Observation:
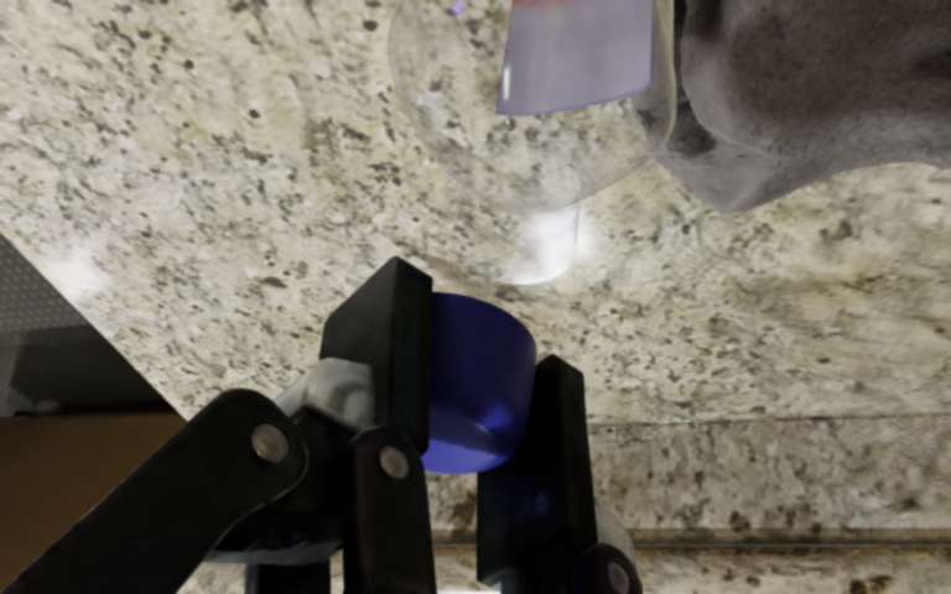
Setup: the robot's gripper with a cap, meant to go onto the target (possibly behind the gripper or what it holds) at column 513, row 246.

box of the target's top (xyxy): [451, 204, 576, 285]
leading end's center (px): x=450, y=342
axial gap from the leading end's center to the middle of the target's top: 29.6 mm
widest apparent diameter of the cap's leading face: 174 px
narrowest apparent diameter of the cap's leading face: 95 px
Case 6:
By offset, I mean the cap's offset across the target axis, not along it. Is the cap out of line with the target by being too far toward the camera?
Yes
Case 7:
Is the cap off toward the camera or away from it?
toward
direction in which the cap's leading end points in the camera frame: [0.14, -0.80, 0.59]
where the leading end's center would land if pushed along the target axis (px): x=471, y=218
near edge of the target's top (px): x=520, y=204
